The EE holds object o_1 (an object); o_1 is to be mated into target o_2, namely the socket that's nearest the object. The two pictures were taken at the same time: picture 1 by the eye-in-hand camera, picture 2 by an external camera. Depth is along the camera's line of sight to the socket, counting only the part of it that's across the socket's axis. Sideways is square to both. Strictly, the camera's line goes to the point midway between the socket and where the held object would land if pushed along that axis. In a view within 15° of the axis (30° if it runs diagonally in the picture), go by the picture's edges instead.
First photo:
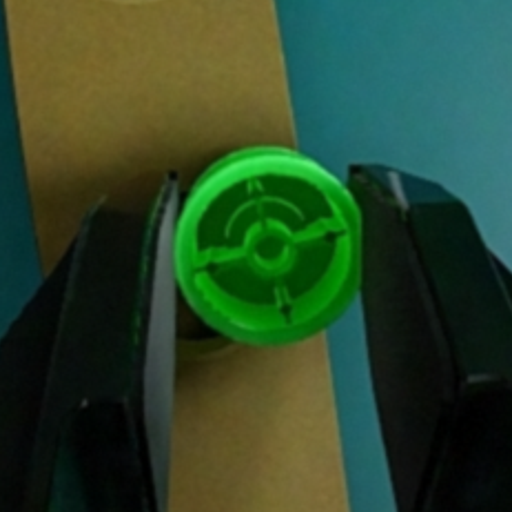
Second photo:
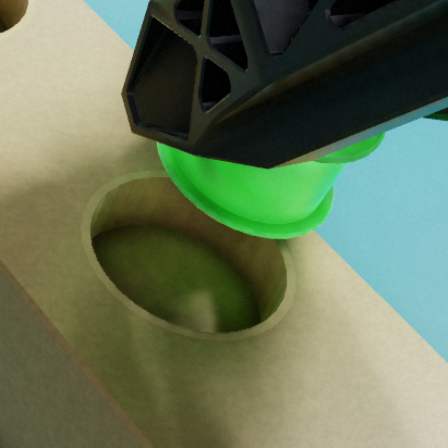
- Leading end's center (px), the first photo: (265, 231)
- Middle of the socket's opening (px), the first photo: (189, 274)
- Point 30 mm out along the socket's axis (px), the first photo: (172, 314)
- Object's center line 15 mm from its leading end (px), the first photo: (271, 252)
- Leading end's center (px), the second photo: (244, 164)
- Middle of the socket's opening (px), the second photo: (190, 250)
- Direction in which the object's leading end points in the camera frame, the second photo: [-0.36, 0.69, 0.64]
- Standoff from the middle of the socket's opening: 5.6 mm
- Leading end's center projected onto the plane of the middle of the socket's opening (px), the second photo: (230, 193)
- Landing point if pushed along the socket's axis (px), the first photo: (264, 227)
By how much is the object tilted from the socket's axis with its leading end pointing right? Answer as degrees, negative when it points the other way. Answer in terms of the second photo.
-4
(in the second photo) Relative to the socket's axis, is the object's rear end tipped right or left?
Right
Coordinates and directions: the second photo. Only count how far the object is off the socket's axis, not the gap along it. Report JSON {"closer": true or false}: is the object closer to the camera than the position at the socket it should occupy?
{"closer": false}
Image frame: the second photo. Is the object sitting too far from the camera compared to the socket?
Yes
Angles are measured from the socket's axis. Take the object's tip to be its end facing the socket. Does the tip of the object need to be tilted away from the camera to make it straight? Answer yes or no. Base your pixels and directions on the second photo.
no
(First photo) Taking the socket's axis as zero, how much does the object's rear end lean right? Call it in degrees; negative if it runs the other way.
1
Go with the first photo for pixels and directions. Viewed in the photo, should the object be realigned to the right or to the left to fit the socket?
Left
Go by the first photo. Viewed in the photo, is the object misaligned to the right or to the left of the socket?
Right
